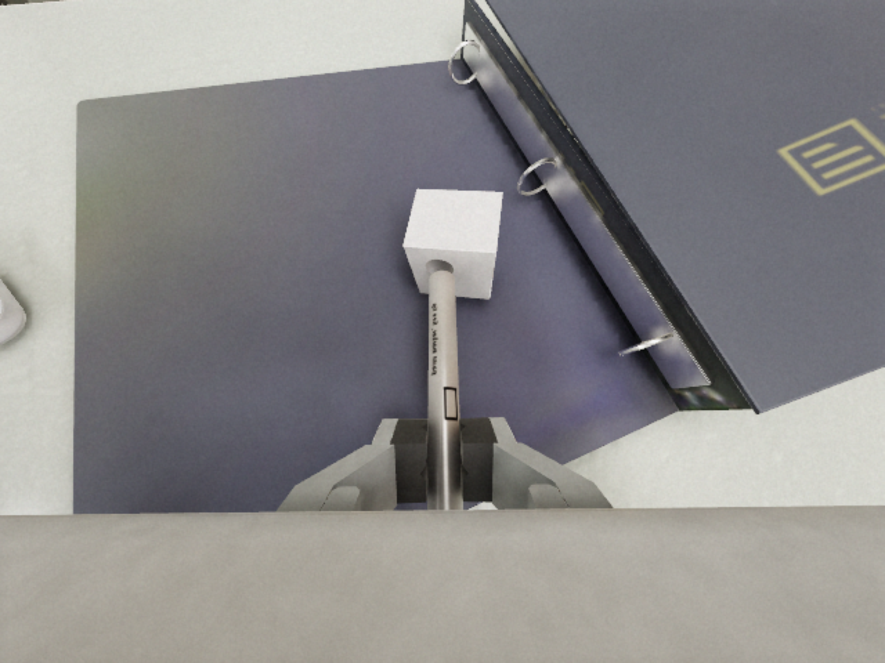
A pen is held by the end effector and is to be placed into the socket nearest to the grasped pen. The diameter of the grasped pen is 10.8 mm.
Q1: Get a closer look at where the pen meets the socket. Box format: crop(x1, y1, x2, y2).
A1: crop(360, 220, 500, 360)
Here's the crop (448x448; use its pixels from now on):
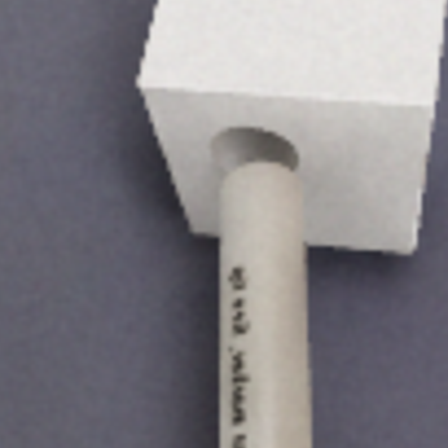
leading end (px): (262, 183)
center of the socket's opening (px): (254, 154)
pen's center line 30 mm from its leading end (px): (264, 387)
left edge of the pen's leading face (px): (221, 180)
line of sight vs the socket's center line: 58°
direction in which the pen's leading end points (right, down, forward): [-0.01, -0.90, 0.44]
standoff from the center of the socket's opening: 5.5 mm
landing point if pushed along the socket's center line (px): (268, 148)
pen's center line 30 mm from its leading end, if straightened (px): (224, 393)
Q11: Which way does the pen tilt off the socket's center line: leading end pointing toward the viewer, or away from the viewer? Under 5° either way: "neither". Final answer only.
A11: away
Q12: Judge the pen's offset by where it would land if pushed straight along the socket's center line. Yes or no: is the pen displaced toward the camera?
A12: Yes
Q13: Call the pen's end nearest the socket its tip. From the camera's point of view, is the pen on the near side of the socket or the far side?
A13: The near side.
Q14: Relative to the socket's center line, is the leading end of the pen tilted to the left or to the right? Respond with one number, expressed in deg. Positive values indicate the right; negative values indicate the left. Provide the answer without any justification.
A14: -9
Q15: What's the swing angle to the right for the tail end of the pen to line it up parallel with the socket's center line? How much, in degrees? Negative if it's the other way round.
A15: -9
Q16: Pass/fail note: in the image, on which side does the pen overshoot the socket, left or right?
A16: Right
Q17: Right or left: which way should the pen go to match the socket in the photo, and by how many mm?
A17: Left, 1.8 mm
